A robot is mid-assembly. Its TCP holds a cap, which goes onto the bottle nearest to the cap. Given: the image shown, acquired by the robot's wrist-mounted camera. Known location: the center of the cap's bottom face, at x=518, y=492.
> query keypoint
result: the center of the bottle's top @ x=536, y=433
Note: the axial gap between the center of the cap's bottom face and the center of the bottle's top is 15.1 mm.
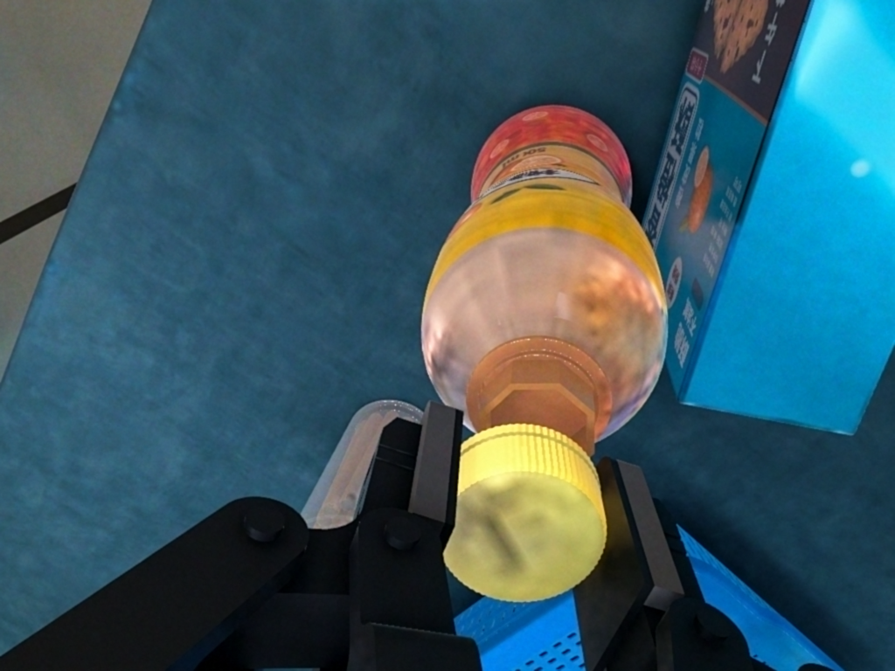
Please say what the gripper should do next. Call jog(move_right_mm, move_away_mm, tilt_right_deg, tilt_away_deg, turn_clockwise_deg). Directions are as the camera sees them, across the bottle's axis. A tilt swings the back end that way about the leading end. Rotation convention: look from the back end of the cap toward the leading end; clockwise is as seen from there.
jog(3.1, -3.5, -5, 1, 0)
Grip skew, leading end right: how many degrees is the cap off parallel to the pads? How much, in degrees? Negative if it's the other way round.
-1
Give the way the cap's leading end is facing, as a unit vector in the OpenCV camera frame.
[0.03, -0.41, 0.91]
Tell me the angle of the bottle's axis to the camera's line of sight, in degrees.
33°
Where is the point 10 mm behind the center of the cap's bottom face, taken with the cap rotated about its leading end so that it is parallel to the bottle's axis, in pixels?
x=516, y=527
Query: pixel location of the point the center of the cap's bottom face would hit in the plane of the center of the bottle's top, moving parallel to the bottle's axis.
x=520, y=447
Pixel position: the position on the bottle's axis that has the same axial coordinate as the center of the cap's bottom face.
x=535, y=478
